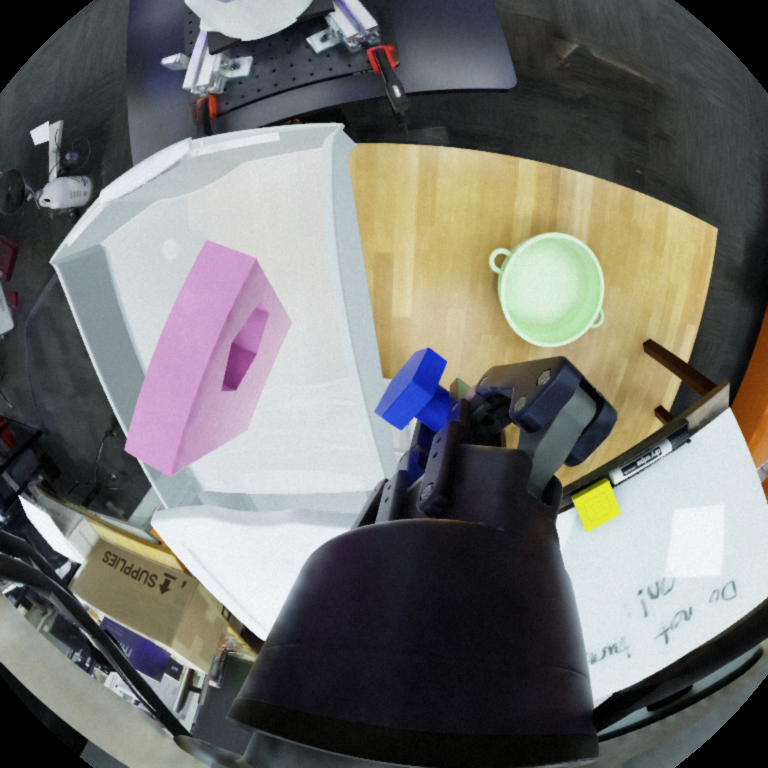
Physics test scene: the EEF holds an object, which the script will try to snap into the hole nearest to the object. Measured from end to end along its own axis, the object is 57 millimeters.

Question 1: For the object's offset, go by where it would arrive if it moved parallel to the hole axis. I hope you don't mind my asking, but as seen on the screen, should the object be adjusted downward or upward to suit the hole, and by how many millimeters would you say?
Downward, 16 mm
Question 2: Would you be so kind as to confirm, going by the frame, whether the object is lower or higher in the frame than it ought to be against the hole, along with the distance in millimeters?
Higher, 16 mm
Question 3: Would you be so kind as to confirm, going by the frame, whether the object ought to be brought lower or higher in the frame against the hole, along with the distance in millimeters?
Lower, 16 mm
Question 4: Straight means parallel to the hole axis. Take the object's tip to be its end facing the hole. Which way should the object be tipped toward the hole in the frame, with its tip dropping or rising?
dropping
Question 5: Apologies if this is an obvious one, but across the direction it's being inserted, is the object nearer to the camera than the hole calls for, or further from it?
further
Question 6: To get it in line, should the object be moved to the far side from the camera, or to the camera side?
To the camera side, 14 mm.
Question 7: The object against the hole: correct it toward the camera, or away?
toward the camera
